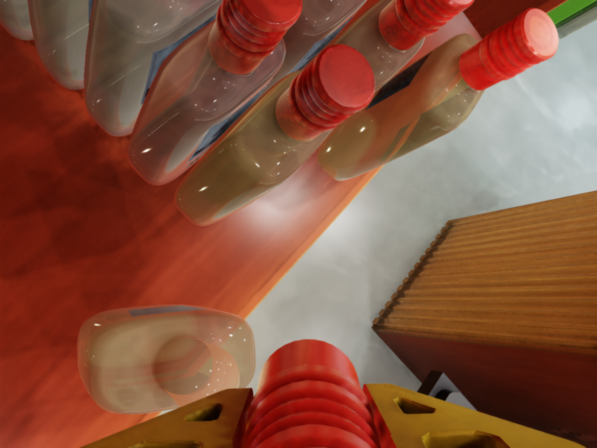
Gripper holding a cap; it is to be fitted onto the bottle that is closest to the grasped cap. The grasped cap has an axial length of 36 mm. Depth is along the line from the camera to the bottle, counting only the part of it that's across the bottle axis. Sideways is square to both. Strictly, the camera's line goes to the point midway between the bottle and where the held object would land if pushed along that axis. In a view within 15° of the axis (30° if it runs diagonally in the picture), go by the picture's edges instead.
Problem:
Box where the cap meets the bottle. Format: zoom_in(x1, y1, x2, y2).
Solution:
zoom_in(60, 108, 400, 448)
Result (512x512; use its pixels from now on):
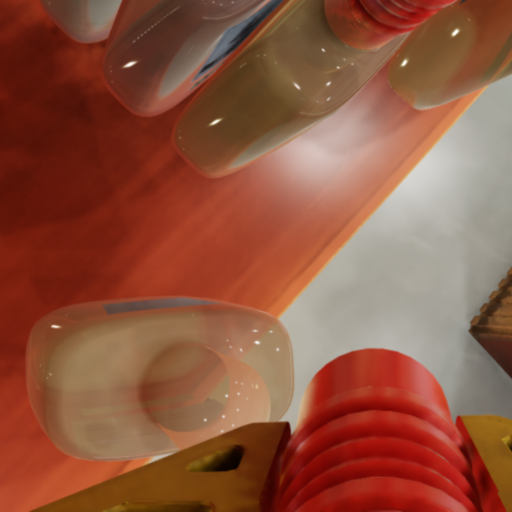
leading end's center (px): (373, 418)
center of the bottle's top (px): (221, 411)
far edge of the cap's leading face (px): (434, 458)
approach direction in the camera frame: [-0.42, 0.14, 0.90]
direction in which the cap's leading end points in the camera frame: [0.00, -0.14, 0.99]
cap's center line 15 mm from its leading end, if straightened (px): (428, 440)

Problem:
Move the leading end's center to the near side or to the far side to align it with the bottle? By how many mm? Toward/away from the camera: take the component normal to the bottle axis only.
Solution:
near side, 9 mm

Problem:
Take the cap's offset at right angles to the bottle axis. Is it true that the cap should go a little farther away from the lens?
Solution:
No

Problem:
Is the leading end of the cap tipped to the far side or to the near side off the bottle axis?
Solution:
far side

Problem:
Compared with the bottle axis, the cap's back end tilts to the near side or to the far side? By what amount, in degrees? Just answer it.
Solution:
near side, 14 deg

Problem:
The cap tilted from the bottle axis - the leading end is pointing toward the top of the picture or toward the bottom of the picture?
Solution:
up

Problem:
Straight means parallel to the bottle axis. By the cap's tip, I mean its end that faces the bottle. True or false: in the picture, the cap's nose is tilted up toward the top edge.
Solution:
True
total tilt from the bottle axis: 29 deg
